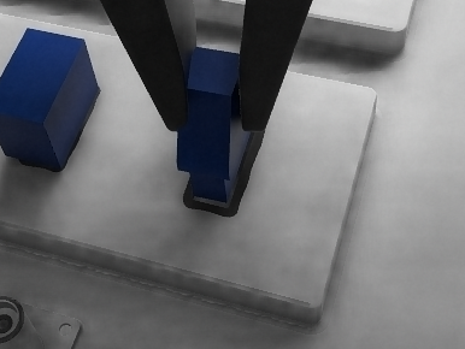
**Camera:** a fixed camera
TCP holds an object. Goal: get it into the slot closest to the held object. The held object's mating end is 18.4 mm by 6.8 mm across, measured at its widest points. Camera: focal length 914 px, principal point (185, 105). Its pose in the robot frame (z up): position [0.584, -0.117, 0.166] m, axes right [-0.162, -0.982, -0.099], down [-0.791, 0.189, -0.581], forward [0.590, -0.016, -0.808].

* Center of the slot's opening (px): (225, 162)
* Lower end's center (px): (223, 161)
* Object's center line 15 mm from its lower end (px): (217, 112)
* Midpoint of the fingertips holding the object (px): (224, 118)
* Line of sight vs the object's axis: 36.5°
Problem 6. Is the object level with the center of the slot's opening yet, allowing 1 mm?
Yes
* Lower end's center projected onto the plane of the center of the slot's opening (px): (223, 163)
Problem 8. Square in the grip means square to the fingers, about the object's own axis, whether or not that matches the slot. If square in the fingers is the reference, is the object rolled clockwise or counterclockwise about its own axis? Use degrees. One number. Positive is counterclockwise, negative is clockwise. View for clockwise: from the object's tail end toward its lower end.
-11.7
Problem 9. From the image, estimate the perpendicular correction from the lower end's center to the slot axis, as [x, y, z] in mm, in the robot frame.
[0.2, -0.3, 0.0]
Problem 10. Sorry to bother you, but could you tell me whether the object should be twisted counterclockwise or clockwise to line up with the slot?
Clockwise
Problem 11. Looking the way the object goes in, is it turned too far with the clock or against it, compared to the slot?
Against it
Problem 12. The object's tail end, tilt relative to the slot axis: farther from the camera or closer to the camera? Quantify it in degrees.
4.1° farther
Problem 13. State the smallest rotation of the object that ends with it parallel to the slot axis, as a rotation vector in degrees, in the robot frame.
[-1, -4, 0]
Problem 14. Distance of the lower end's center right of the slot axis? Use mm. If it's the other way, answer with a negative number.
-0.3
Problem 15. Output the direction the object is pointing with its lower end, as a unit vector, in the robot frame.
[-0.07, 0.01, -1.00]
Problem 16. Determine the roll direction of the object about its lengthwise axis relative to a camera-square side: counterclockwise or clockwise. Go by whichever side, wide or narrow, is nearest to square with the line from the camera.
Clockwise
